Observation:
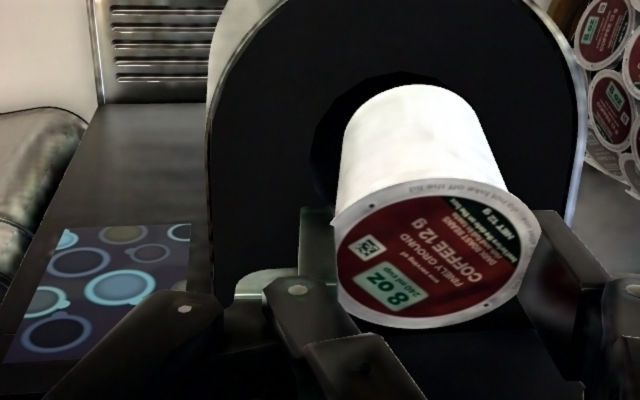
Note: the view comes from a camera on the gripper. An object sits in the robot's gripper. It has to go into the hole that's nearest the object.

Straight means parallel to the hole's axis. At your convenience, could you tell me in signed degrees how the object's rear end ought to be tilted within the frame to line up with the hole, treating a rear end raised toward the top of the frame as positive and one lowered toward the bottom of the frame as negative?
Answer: +19°

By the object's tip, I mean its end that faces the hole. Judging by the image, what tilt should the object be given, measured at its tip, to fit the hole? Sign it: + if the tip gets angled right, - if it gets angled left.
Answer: -7°

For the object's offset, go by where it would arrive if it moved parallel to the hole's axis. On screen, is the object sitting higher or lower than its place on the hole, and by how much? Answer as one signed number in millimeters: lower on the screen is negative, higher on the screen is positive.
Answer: +19.2 mm

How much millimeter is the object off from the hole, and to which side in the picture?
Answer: 4.2 mm to the left
